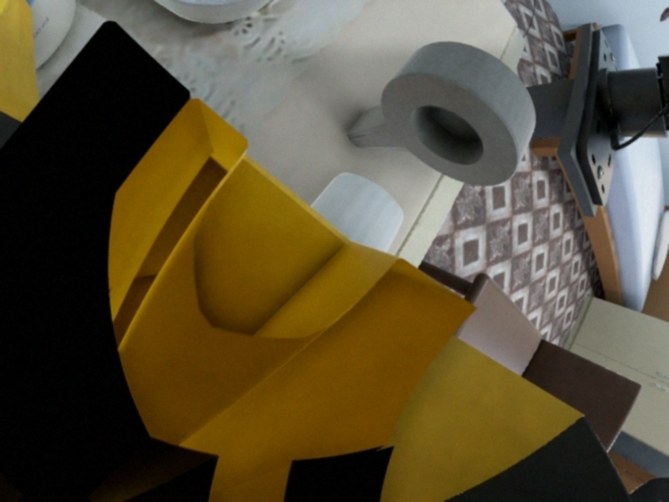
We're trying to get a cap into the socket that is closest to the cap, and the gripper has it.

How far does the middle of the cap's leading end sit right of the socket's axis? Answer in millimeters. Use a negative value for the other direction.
-8

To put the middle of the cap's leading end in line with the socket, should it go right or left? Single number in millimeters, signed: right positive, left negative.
+8

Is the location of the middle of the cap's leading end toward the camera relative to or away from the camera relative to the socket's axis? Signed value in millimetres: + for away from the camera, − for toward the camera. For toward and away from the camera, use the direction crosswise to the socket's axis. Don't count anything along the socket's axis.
+3

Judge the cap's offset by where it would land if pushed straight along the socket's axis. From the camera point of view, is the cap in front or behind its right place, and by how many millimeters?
Behind, 3 mm

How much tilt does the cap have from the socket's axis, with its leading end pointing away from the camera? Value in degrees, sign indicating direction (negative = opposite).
+5

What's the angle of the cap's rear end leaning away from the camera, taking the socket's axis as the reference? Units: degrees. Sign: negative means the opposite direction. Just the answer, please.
-5

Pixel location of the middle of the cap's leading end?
[370, 197]

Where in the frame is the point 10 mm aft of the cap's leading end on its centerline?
[349, 229]

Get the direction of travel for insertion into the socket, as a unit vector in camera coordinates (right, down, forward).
[0.57, -0.82, 0.07]

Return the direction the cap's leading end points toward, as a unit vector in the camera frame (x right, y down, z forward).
[0.55, -0.82, 0.16]

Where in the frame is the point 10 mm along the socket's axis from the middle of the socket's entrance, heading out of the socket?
[428, 163]

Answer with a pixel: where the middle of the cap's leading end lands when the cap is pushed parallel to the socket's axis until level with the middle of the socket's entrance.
[419, 126]
